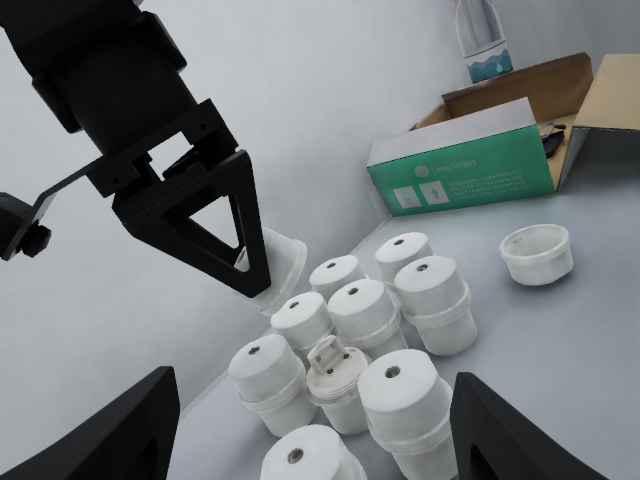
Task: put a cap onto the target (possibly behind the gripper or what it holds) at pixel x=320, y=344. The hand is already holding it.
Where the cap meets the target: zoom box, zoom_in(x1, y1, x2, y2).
zoom_in(190, 170, 390, 370)
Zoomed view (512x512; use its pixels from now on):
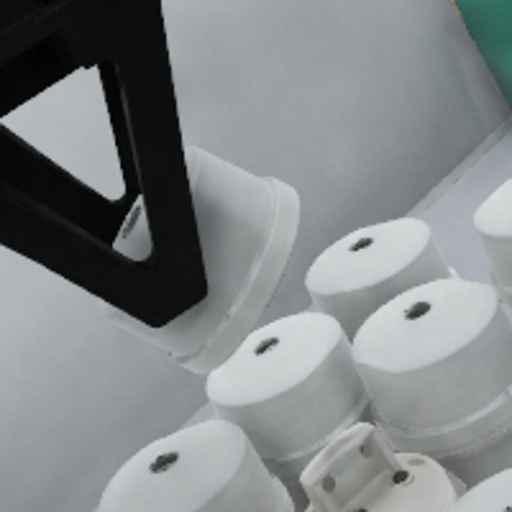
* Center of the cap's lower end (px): [243, 279]
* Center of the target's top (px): [334, 446]
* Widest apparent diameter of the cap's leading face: 208 px
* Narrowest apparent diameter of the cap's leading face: 64 px
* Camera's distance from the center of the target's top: 31.7 cm
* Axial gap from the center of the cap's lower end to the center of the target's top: 52 mm
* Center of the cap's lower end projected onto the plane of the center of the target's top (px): [331, 443]
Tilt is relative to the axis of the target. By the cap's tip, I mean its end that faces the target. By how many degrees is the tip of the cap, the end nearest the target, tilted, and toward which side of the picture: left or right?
33° to the right
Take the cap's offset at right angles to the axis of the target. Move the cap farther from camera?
No
